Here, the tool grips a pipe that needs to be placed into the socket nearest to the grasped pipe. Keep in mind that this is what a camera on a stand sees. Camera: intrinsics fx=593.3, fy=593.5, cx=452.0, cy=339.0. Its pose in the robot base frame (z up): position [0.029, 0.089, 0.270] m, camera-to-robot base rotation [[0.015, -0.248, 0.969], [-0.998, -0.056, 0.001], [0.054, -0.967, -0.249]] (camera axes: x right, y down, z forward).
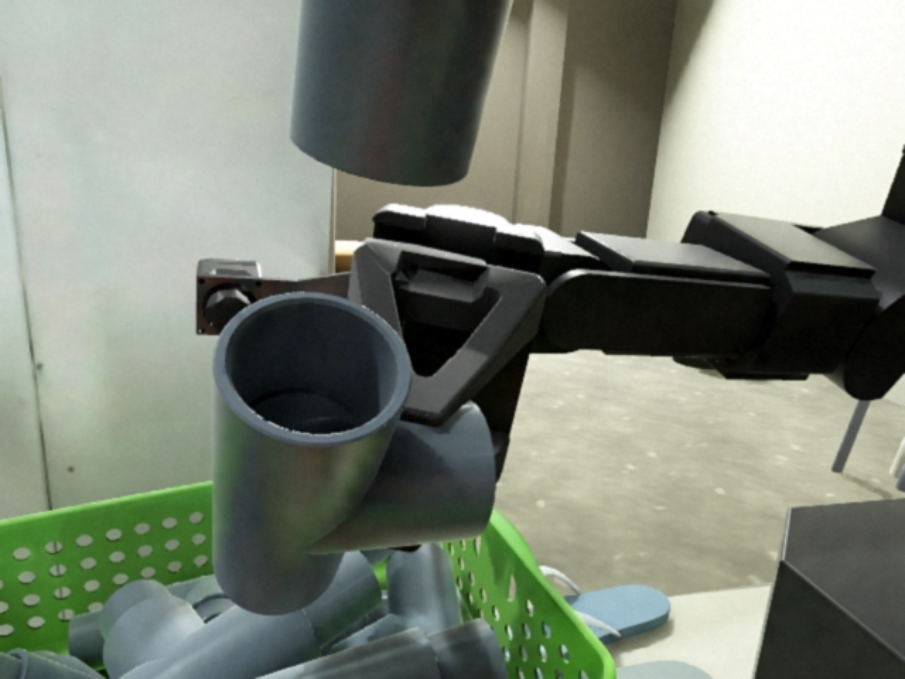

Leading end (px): [380, 150]
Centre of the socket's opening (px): [317, 360]
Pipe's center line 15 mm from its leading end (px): [397, 57]
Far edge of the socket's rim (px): [331, 301]
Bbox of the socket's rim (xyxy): [227, 299, 400, 432]
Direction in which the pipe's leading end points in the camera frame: [-0.24, 0.81, 0.54]
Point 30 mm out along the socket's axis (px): [341, 242]
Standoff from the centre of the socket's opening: 37.3 mm
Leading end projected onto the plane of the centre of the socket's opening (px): [345, 301]
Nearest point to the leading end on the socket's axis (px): [349, 206]

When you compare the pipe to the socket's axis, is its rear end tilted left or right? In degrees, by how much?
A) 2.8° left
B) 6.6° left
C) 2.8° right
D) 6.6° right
A

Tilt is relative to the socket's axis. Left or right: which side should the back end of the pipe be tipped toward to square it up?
Right

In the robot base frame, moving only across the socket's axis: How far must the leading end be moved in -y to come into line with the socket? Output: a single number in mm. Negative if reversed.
-2.5

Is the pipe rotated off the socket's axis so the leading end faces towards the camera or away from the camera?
Towards

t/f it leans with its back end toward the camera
false

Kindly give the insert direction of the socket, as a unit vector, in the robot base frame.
[0.52, 0.25, -0.82]

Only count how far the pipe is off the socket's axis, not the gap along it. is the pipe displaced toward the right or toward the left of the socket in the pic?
toward the right

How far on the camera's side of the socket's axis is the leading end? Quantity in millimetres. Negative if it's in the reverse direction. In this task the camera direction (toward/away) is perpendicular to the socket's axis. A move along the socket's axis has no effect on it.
-17.5

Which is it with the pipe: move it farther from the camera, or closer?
Move it closer to the camera, 17.5 mm.

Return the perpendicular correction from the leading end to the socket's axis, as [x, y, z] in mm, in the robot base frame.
[-15.2, 2.5, -8.9]
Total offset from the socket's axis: 17.8 mm
